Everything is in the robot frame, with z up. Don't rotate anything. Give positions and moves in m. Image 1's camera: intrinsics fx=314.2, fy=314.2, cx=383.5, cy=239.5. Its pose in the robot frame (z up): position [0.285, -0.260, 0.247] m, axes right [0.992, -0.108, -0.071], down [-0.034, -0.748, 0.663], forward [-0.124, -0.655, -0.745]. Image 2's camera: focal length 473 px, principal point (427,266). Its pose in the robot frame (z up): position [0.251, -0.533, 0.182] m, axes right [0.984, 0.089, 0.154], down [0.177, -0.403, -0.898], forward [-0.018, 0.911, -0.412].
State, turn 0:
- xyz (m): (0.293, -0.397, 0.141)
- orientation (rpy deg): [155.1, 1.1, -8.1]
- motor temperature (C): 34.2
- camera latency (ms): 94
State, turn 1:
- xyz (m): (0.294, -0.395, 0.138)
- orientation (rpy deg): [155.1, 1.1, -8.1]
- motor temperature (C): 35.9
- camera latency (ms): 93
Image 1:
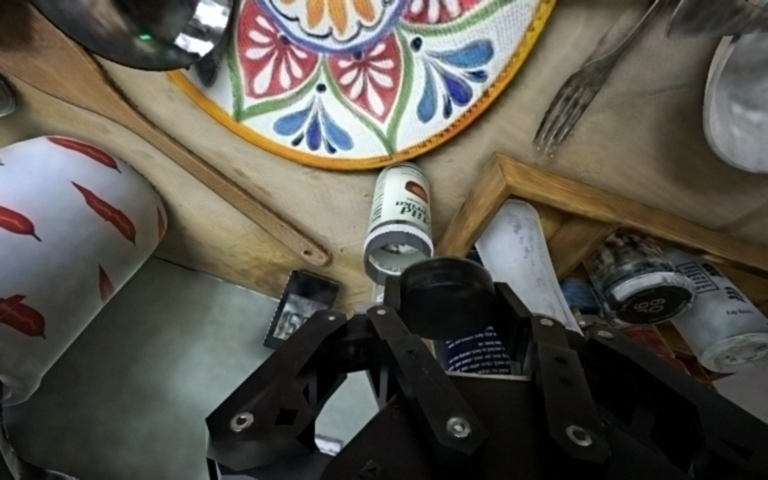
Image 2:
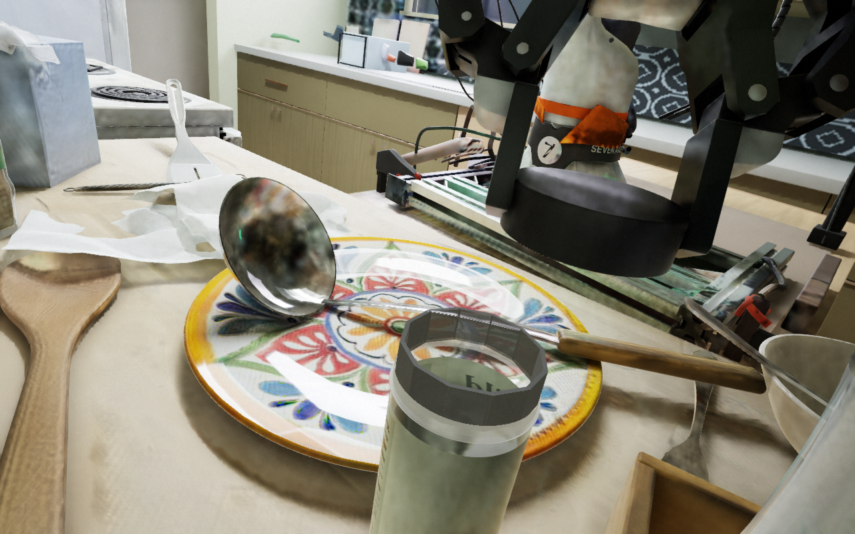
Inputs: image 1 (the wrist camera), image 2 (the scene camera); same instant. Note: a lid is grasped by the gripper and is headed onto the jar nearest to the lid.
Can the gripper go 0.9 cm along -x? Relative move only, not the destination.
(-0.009, 0.000, 0.000)
